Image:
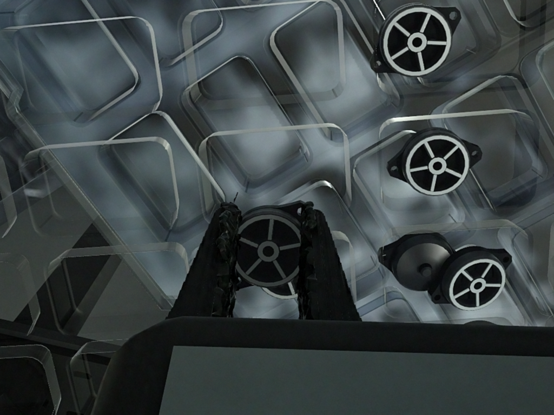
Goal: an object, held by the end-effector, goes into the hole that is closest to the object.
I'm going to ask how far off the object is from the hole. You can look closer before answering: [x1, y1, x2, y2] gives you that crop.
[130, 100, 380, 350]
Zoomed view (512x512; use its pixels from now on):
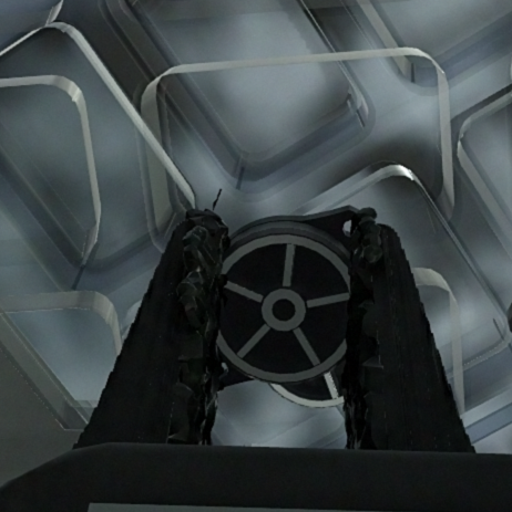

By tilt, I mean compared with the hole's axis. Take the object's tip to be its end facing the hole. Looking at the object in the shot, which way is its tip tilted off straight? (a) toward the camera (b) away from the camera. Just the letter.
b

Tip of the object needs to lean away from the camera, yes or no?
No

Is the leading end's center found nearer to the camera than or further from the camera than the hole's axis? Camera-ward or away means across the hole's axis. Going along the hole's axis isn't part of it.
Further
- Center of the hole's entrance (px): (298, 159)
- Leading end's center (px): (285, 293)
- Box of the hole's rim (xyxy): [132, 51, 458, 260]
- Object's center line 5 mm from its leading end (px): (284, 305)
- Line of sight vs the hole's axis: 18°
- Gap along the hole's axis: 28.2 mm
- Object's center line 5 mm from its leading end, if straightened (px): (283, 311)
